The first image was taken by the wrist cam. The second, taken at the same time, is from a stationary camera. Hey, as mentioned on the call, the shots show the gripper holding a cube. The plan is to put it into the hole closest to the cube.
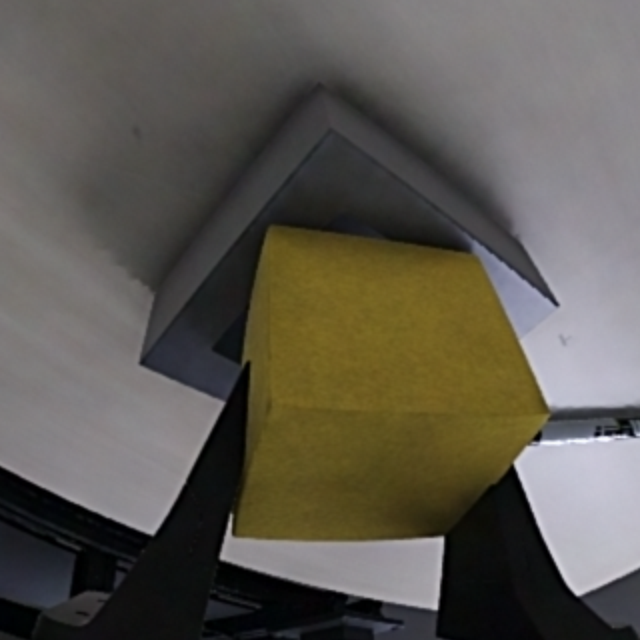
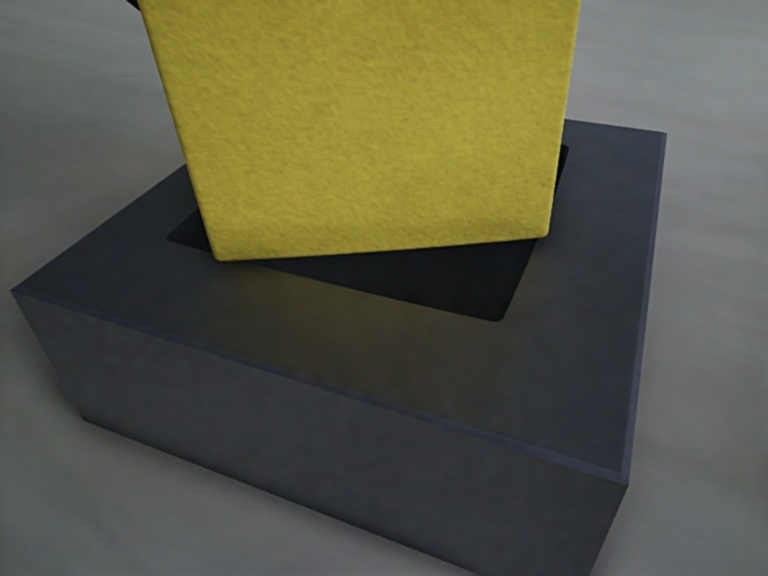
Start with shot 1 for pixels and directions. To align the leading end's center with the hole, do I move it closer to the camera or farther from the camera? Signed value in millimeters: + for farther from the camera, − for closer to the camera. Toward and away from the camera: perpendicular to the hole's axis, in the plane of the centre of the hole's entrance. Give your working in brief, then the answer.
Shot 1: leading end at (351,319), hole at (353,332)
Shot 2: leading end at (373,171), hole at (386,188)
Let g be the gap along the axis, d the offset away from shot 1's camera, and s the offset to the right in shot 1
s ≈ 0.1 mm
In shot 1 it looks -4.2 mm out along the axis: 0.72 g + 0.69 d = -4.2
In shot 2 it looks 3.7 mm out along the axis: 0.86 g - 0.46 d + 0.21 s = 3.7
Solving: g = 0.7 mm, d = -6.8 mm
=> +6.8
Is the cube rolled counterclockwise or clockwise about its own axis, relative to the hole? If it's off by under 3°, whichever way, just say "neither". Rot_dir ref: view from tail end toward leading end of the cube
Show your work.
Across its leading end, its midline runs from (249,307) to (444,328)
Matched to the hole, that would run from (266,272) to (420,357)
So it's rolled about 26° counterclockwise
=> Counterclockwise
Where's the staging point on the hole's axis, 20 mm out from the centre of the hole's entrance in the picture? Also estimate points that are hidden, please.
(362,381)
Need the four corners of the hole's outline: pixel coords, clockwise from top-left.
(339,205), (495,311), (362,417), (207,350)
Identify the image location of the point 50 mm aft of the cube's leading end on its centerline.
(373,461)
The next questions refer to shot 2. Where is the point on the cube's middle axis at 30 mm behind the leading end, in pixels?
(365,27)
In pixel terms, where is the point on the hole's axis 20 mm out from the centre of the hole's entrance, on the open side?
(384,96)
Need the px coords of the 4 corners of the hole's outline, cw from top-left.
(158,240), (318,107), (572,145), (505,327)
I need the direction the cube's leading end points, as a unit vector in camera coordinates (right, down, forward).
[0.04, 0.77, 0.64]
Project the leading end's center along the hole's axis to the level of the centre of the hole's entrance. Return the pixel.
(373,174)
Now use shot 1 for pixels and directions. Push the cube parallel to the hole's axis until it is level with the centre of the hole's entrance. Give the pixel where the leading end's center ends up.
(351,317)
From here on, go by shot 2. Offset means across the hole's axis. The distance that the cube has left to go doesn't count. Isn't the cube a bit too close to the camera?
No
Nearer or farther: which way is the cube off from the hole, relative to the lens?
Farther
